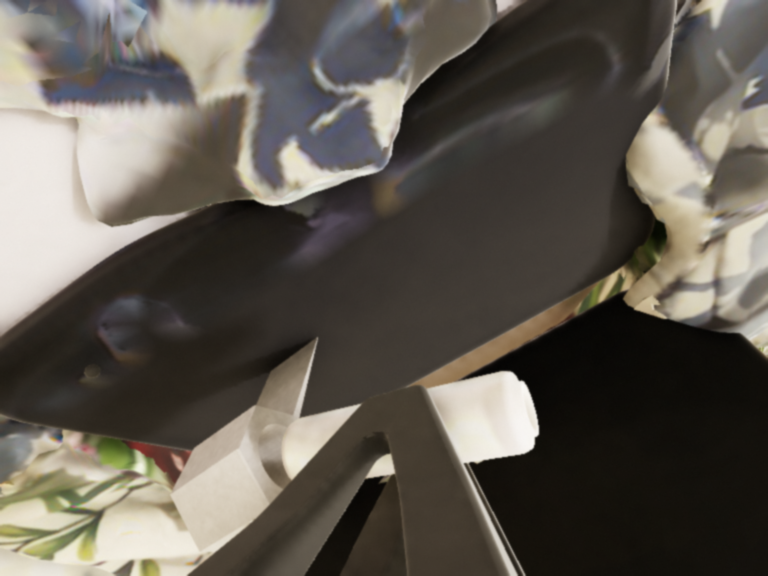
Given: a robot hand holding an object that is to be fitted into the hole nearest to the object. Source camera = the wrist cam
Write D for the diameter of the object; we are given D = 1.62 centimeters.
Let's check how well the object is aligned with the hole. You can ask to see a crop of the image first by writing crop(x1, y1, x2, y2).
crop(180, 200, 520, 540)
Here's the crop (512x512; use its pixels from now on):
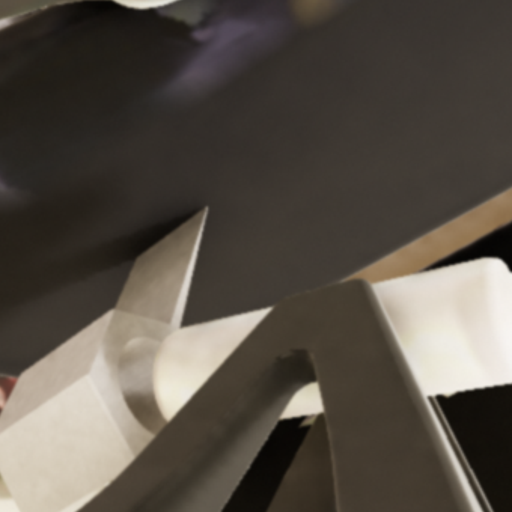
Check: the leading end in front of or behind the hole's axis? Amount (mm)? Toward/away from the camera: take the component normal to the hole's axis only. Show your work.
Leading end at (175, 381), hole at (158, 386)
Gap along the axis ≈ 7.4 mm
Pushed straight in, it lands at (144, 402)
Its miss has a component of 20.5 px toward the viewer
Scale that way ≈ 3.85 px/mm
Offset = 20.5 / 3.85 = 5.3 mm
Answer: in front, 5.3 mm
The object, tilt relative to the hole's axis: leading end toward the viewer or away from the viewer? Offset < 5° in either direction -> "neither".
neither
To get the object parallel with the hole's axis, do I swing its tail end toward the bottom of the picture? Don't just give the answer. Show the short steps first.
Leading end at (175, 381)
50 mm back along its center line: (467, 324)
If it were straight, that would be at (425, 221)
The difference has a component of 108.5 px toward the bottom of the picture
At about 7.38 px/mm, that's 108.5 / 7.38 = 14.7 mm
Its tail end leans asin(14.7 / 50) = 17° that way, so its leading end points toward the top of the picture
Answer: no
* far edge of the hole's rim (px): (185, 368)
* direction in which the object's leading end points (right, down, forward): [-0.87, 0.30, 0.39]
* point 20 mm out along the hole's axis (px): (243, 331)
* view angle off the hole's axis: 53°
